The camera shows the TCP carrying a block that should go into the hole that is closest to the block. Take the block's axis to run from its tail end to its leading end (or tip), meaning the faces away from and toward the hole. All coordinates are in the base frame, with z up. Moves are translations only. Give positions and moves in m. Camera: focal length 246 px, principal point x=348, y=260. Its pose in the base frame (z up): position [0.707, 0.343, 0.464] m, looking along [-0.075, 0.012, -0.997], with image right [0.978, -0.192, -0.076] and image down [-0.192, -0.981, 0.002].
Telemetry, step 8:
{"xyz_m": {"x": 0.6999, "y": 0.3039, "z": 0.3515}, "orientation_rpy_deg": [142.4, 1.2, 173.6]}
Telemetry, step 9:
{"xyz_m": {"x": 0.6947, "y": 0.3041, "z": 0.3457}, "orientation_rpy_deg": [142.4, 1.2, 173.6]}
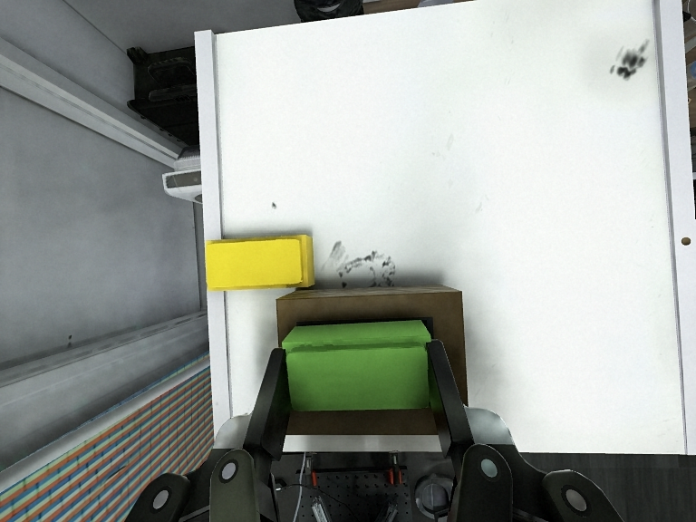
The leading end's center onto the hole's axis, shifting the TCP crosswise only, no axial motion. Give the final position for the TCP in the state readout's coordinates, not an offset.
{"x": 0.6976, "y": 0.3027, "z": 0.3457}
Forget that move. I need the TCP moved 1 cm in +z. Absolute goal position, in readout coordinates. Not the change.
{"x": 0.6947, "y": 0.3041, "z": 0.3557}
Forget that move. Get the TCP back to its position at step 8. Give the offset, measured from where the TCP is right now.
{"x": 0.0052, "y": -0.0002, "z": 0.0058}
